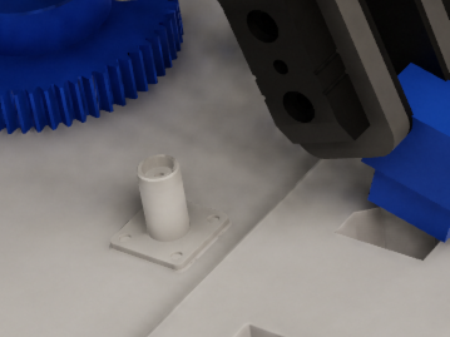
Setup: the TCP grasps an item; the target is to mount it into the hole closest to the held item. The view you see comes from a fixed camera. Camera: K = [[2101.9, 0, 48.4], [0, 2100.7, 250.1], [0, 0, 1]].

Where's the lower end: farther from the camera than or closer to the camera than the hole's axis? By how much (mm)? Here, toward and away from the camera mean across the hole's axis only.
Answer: 2 mm farther
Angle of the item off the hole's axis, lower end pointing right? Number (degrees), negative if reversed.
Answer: -14
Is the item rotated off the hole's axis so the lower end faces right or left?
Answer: left
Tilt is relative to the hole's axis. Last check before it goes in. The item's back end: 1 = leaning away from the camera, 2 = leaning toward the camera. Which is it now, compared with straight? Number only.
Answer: 2
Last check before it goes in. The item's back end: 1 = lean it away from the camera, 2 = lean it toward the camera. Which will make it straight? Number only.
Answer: 1
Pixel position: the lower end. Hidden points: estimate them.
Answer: (416,208)
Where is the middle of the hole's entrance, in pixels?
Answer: (392,230)
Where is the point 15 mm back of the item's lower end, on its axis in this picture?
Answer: (432,151)
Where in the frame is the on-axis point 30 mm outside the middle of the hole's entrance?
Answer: (378,96)
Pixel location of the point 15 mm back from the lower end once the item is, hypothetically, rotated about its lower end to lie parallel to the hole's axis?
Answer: (410,142)
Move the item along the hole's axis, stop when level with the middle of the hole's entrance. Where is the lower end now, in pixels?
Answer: (417,221)
